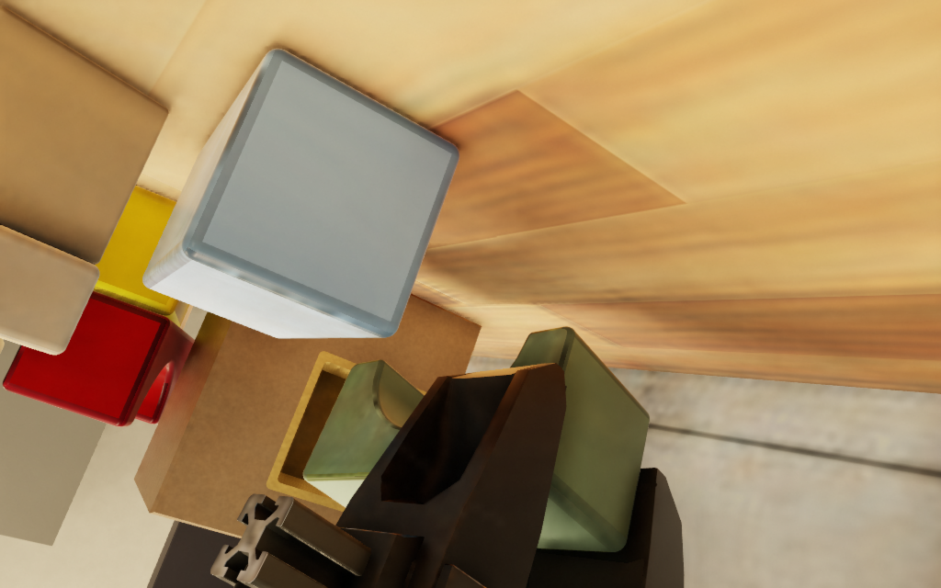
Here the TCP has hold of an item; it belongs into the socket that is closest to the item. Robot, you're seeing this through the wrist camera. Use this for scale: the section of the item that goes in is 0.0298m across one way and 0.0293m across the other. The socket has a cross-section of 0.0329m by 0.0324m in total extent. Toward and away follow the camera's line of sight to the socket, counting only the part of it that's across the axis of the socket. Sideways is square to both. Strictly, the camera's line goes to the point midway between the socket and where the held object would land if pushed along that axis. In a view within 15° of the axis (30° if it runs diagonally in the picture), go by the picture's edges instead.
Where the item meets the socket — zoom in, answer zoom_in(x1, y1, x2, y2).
zoom_in(180, 8, 760, 588)
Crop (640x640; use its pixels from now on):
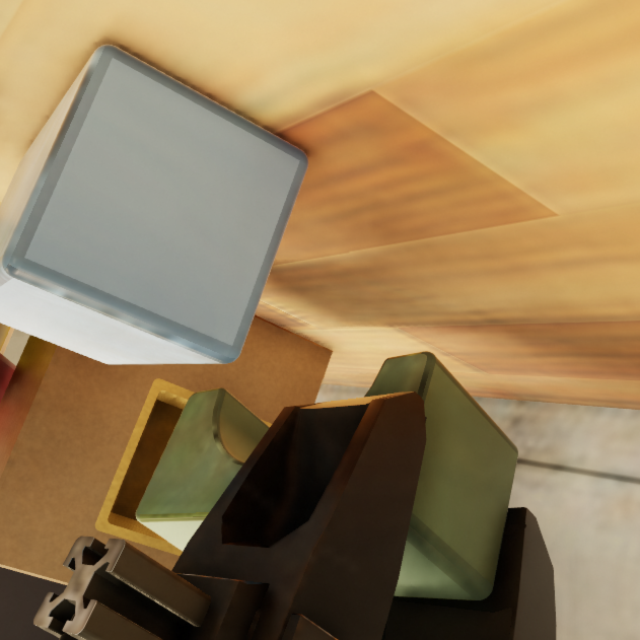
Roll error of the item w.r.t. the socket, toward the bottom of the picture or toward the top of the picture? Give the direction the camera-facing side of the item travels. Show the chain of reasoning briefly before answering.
Across its leading end, its midline runs from (183, 555) to (235, 430)
Matched to the socket, that would run from (195, 561) to (225, 423)
So it's rolled about 12° toward the top of the picture
So: Up
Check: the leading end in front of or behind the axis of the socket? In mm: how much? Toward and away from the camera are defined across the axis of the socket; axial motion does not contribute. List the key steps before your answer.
Leading end at (210, 490), socket at (196, 476)
Gap along the axis ≈ 28.6 mm
Pushed straight in, it lands at (168, 474)
Its miss has a component of 27.0 px toward the viewer
Scale that way ≈ 3.99 px/mm
Offset = 27.0 / 3.99 = 6.8 mm
So: In front, 6.8 mm
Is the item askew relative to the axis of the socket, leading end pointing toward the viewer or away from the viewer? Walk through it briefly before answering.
Leading end at (210, 490)
50 mm back along its center line: (411, 476)
If it were straight, that would be at (326, 533)
The difference has a component of 76.2 px away from the viewer
At about 5.36 px/mm, that's 76.2 / 5.36 = 14.2 mm
Its rear end leans asin(14.2 / 50) = 16° that way, so its leading end points toward the viewer
So: Toward
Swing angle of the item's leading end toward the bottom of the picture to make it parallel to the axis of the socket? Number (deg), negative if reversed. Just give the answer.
-15
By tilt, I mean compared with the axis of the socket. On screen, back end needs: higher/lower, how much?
Lower, 15°
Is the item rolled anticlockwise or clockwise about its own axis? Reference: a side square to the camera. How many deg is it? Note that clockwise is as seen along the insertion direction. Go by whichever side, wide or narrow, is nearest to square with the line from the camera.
Clockwise, 32°
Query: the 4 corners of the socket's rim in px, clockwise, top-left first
(159, 388), (277, 435), (232, 562), (106, 522)
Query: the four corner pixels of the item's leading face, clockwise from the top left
(188, 391), (278, 465), (232, 588), (129, 519)
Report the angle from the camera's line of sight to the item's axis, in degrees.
41°
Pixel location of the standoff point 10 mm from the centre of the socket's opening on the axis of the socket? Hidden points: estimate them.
(210, 481)
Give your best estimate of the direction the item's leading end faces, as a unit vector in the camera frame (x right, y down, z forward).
[-0.75, 0.18, 0.64]
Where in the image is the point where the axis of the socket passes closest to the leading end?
(242, 492)
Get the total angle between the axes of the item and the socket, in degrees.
23°
